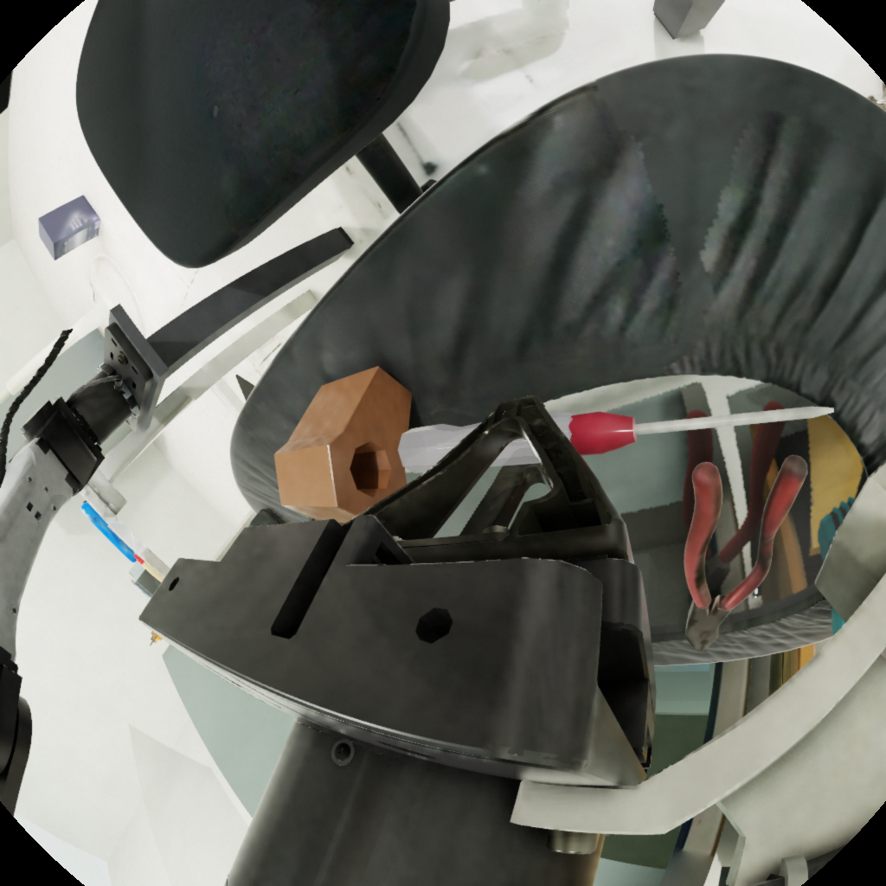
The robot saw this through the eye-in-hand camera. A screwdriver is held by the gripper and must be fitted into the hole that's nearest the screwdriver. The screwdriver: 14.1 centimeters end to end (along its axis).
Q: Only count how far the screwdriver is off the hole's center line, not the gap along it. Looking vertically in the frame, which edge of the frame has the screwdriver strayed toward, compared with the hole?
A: The top edge
